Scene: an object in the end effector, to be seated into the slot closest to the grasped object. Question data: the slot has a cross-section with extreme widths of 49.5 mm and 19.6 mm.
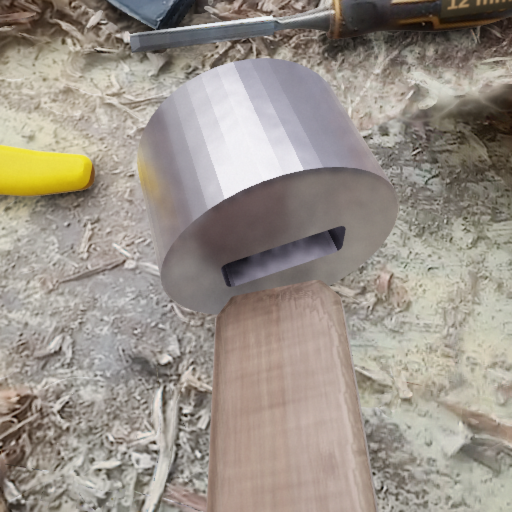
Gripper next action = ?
Tilt the object's tail end 14° right and 10° farther from the camera, pivoting on its leading end. Twist it 11° clockwise, as seen from its tail end. Shift the object 7.5 mm right and 6.4 mm closer to the camera. Then push it straight in.

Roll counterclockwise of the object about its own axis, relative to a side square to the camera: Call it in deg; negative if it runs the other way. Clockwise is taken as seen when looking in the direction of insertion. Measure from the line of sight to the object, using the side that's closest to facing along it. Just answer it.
15
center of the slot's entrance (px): [284, 257]
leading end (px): [278, 297]
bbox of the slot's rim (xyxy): [218, 224, 346, 288]
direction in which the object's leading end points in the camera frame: [-0.02, -0.79, 0.61]
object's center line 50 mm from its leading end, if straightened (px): [327, 431]
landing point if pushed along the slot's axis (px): [268, 271]
